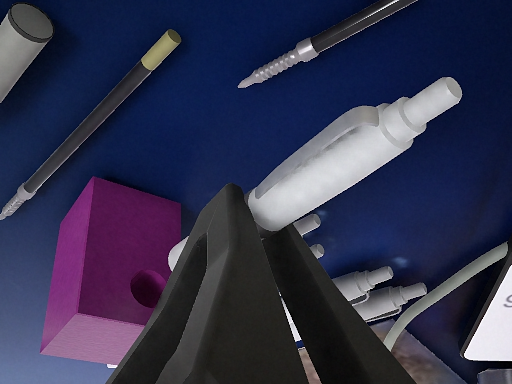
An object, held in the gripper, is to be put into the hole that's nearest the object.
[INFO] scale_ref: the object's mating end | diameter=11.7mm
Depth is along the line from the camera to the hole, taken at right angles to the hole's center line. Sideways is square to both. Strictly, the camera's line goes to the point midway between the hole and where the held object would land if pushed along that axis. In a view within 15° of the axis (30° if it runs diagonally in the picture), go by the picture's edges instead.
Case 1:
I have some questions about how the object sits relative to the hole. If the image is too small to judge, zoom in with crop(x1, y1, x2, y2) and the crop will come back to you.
crop(120, 230, 240, 350)
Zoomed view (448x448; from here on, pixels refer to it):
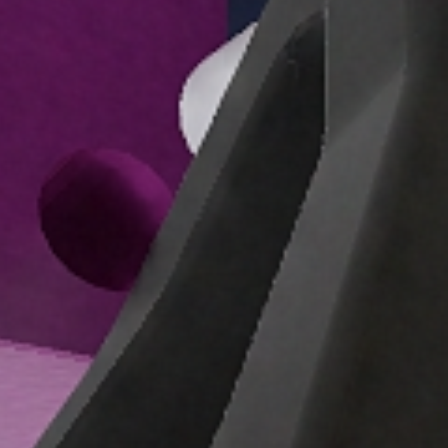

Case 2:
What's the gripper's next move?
Tilt the object's tail end 5° toward the top of the picture and 7° to the far side, pivoting on its leading end. Move the object 2 mm toward the top of the picture and 1 mm to the near side. Then guide it straight in.

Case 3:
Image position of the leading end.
(245, 120)

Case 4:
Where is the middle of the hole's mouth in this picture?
(111, 218)

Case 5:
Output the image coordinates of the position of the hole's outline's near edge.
(62, 264)

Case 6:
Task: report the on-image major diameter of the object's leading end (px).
146 px

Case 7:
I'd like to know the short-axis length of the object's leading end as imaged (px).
122 px

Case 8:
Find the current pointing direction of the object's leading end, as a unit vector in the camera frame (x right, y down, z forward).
[-0.56, 0.40, 0.73]

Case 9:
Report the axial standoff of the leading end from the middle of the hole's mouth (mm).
20 mm

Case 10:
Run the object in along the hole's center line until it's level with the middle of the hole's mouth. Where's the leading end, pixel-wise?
(134, 225)
